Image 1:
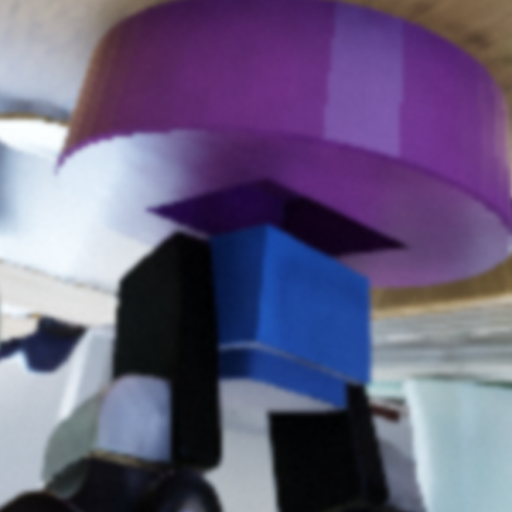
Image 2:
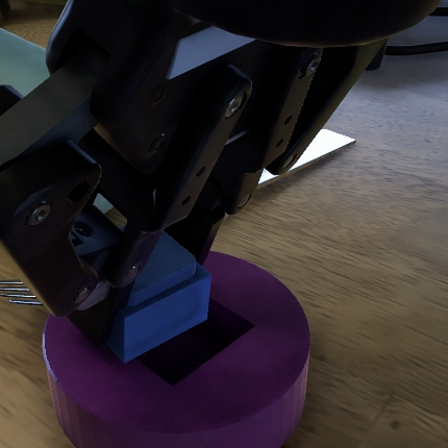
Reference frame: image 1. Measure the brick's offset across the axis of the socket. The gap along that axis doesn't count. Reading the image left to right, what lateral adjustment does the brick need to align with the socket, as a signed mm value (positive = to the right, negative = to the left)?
+2 mm
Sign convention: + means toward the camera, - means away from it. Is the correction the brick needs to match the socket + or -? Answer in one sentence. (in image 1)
The correction is +.
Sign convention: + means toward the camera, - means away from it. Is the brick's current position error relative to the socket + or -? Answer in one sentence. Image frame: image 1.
The error is -.
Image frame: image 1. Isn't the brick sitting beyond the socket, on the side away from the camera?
Yes
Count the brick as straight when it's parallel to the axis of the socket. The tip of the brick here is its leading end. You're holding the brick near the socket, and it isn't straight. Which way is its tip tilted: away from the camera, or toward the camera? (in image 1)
away
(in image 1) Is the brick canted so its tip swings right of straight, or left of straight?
Left
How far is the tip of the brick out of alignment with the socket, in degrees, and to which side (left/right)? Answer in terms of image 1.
3 degrees, left
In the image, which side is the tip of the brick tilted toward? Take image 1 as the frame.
Left
